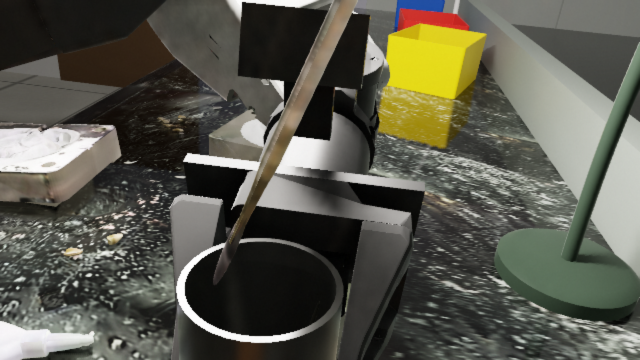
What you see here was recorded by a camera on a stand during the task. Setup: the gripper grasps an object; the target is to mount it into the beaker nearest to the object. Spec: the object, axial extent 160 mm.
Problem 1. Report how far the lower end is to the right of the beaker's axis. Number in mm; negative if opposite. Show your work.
Lower end at (213, 284), beaker at (261, 282)
Gap along the axis ≈ 0.5 mm
Pushed straight in, it lands at (213, 285)
Its miss has a component of 48.5 px to the left
Scale that way ≈ 3.66 px/mm
Offset = 48.5 / 3.66 = 13.3 mm
Answer: -13.3

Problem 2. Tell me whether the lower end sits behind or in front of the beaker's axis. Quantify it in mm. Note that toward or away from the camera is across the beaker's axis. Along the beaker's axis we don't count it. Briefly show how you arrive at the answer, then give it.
Lower end at (213, 284), beaker at (261, 282)
Gap along the axis ≈ 0.5 mm
Pushed straight in, it lands at (213, 285)
Its miss has a component of 2.0 px toward the viewer
Scale that way ≈ 2.26 px/mm
Offset = 2.0 / 2.26 = 0.9 mm
Answer: in front, 0.9 mm

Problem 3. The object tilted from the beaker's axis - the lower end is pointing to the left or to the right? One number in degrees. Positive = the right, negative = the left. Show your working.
Lower end at (213, 284)
50 mm back along its center line: (280, 136)
If it were straight, that would be at (211, 109)
The difference has a component of 69.5 px to the right
At about 4.43 px/mm, that's 69.5 / 4.43 = 15.7 mm
Its top leans asin(15.7 / 50) = 18° that way, so its lower end points to the left
Answer: -18

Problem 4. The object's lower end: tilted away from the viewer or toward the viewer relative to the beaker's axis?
away
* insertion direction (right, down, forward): [-0.08, 0.90, 0.44]
